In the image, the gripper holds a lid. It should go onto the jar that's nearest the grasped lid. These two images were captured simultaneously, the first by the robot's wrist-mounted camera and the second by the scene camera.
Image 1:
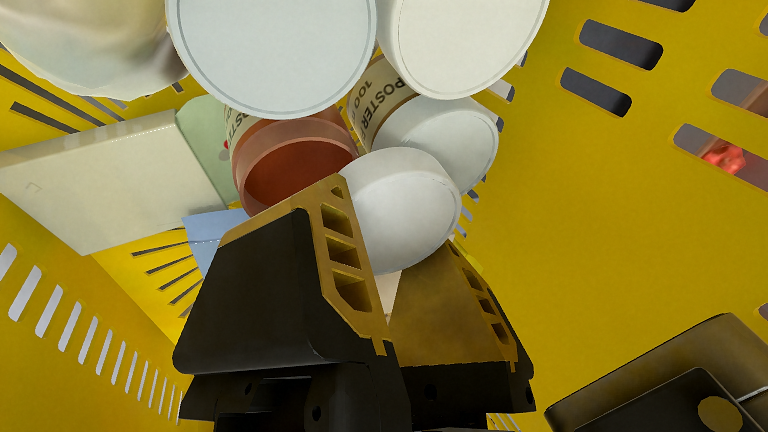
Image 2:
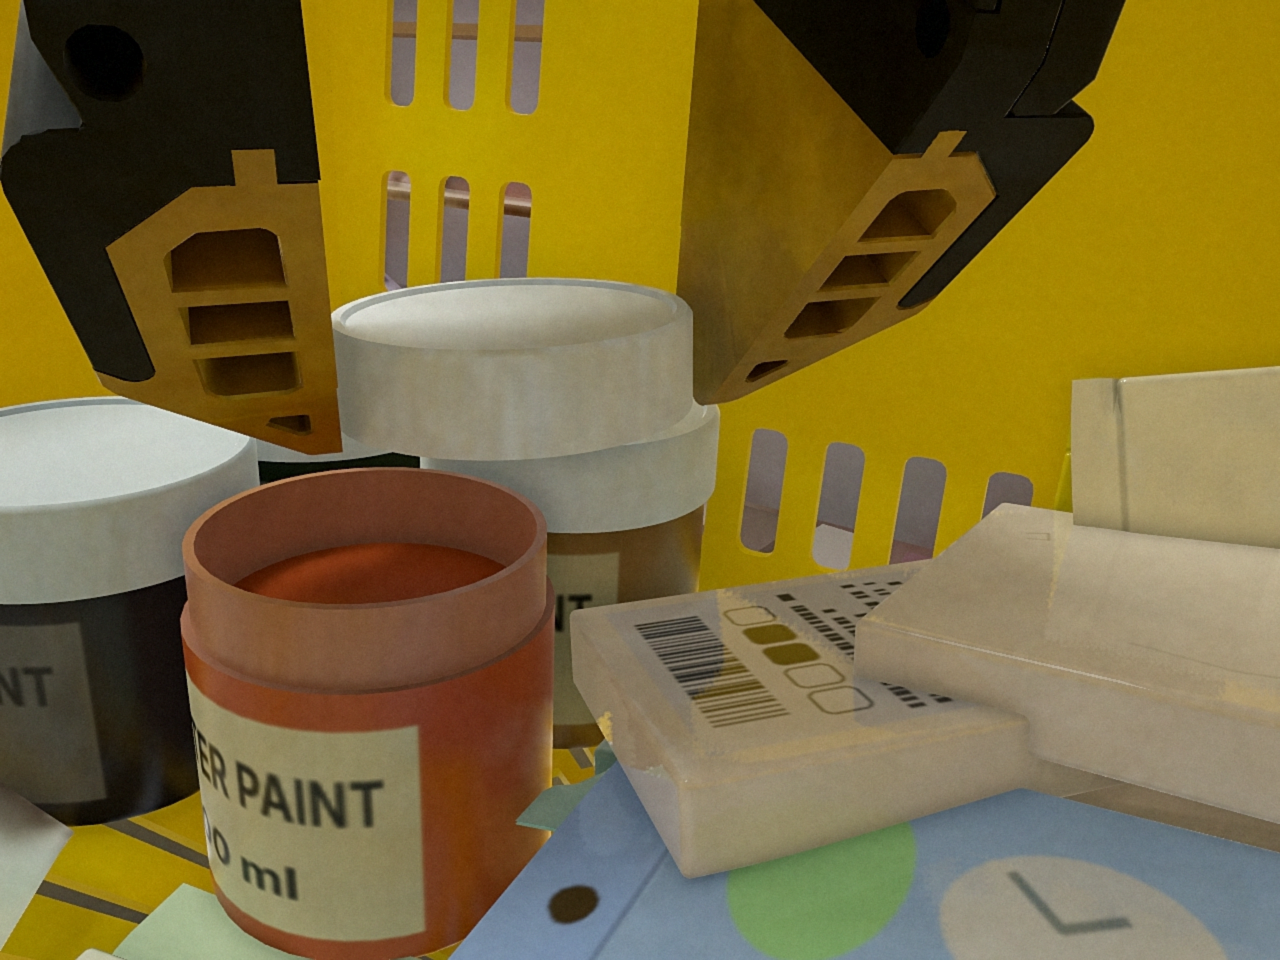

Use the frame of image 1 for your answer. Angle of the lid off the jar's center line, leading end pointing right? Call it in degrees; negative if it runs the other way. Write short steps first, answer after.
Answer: Leading end at (383, 204)
10 mm back along its center line: (392, 221)
If it were straight, that would be at (392, 222)
The difference has a component of 0.1 px left
At about 2.59 px/mm, that's 0.1 / 2.59 = 0.0 mm
Its tail end leans asin(0.0 / 10) = 0° that way
Answer: 0

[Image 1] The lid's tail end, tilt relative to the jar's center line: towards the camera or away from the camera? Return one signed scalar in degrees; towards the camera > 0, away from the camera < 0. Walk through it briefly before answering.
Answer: If it were straight, the lid would be seen about 50° from end-on
It's seen about 47° from end-on
Its tail end leans 50 - 47 = 3° towards the camera, so its leading end points away from the camera
Answer: 3

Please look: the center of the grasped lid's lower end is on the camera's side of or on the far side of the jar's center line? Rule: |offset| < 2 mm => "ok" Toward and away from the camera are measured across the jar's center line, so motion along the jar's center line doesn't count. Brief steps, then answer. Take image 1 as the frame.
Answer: Image 1: leading end at (383, 204), jar at (305, 189)
Image 2: leading end at (516, 404), jar at (371, 527)
Let g be the gap along the axis, d the offset away from image 1's camera, and s the offset to the right in image 1
s ≈ 26.1 mm
In image 1 it looks 14.5 mm out along the axis: 0.69 g + 0.72 d - 0.09 s = 14.5
In image 2 it looks 17.7 mm out along the axis: 0.92 g - 0.17 d + 0.35 s = 17.7
Solving: g = 11.6 mm, d = 12.3 mm
Answer: Far side

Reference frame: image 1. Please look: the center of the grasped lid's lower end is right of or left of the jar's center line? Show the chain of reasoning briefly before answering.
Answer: Leading end at (383, 204), jar at (305, 189)
Gap along the axis ≈ 11.5 mm
Pushed straight on, it lands at (374, 185)
Its miss has a component of 64.7 px right
Scale that way ≈ 2.48 px/mm
Offset = 64.7 / 2.48 = 26.1 mm
Answer: Right
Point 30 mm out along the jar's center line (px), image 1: (325, 248)
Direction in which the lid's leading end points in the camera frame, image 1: [-0.33, -0.67, 0.66]
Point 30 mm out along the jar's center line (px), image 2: (360, 312)
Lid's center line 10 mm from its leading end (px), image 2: (512, 341)
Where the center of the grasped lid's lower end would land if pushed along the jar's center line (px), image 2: (516, 474)
